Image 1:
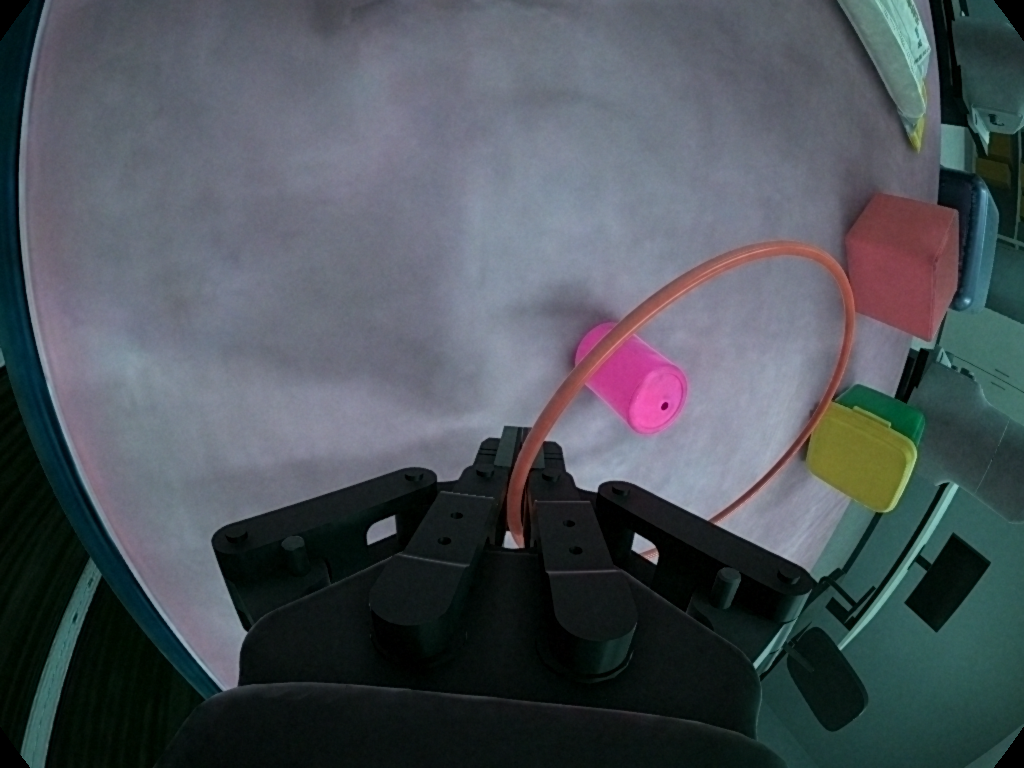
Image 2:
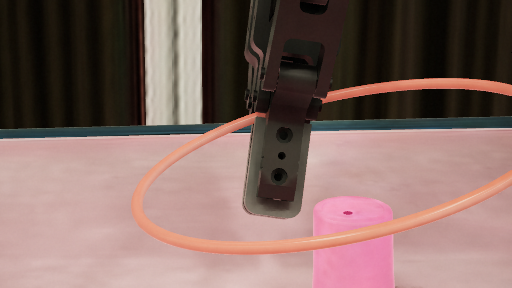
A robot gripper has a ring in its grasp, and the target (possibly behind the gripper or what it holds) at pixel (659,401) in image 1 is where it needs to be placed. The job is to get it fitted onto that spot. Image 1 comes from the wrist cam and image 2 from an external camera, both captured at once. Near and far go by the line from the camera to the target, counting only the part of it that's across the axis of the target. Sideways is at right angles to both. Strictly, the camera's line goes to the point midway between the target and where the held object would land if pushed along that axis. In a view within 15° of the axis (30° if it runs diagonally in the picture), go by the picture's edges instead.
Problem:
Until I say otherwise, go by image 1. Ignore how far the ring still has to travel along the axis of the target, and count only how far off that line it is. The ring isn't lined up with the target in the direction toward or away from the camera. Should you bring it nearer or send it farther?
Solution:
Nearer
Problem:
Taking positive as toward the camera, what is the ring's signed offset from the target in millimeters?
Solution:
-10 mm
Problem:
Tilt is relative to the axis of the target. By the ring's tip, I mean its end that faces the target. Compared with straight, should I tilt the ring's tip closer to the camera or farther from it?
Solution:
Farther from the camera.
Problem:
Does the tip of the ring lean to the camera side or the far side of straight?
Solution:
It leans to the camera side, by 7°.
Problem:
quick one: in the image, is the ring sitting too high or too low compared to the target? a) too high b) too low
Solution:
b
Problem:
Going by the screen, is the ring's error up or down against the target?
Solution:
The error is down on the screen.
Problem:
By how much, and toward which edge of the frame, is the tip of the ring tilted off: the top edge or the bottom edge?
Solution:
11° toward the top edge
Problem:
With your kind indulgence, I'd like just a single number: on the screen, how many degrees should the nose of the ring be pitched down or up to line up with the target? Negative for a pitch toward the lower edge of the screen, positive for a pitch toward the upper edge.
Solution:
-11°
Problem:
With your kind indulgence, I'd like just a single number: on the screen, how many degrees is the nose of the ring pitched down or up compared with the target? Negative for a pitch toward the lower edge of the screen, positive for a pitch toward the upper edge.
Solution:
+11°
